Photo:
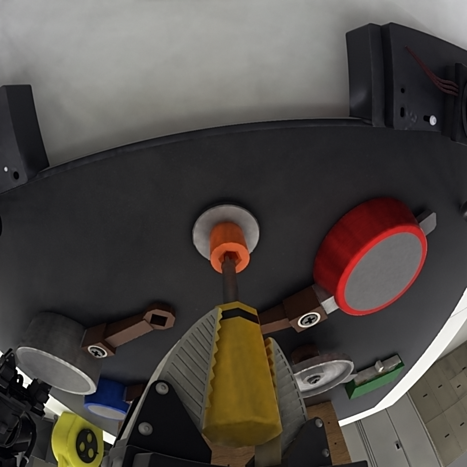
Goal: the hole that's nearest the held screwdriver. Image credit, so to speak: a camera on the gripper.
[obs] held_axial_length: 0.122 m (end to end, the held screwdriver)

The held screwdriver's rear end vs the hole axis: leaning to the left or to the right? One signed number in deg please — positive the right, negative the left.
-2

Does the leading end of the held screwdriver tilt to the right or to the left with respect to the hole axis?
right

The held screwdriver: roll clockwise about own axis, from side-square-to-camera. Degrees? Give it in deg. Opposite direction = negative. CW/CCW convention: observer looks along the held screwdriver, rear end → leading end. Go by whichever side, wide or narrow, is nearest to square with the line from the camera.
34

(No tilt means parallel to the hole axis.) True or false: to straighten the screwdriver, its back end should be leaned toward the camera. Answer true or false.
false

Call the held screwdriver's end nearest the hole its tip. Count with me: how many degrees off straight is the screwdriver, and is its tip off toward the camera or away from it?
10 degrees, away from the camera.

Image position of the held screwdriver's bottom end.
(228, 261)

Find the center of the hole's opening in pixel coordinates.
(230, 259)

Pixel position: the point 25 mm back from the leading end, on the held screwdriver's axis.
(229, 279)

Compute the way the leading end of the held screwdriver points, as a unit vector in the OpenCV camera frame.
[-0.05, -0.34, 0.94]

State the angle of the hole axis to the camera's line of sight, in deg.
37

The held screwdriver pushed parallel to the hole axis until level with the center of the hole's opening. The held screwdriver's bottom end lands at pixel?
(227, 259)

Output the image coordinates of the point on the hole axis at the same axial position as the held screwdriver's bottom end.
(230, 260)

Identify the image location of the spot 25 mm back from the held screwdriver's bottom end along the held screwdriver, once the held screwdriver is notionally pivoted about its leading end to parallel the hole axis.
(231, 285)

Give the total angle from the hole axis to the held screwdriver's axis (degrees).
10
